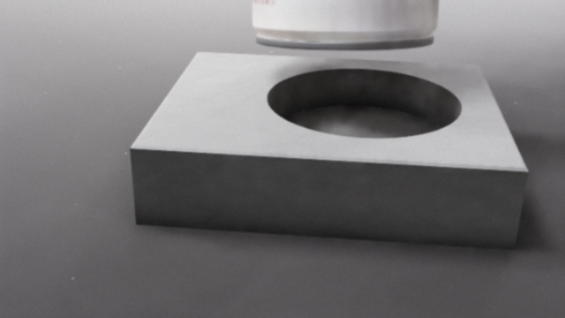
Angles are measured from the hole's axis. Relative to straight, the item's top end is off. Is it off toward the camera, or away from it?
away
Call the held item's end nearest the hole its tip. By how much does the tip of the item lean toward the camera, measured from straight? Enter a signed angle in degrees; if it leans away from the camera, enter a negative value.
11°
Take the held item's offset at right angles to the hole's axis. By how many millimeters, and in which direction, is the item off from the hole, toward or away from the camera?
16.1 mm away from the camera
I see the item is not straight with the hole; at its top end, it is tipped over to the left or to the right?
It is tipped to the left.
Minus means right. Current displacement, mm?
7.4 mm
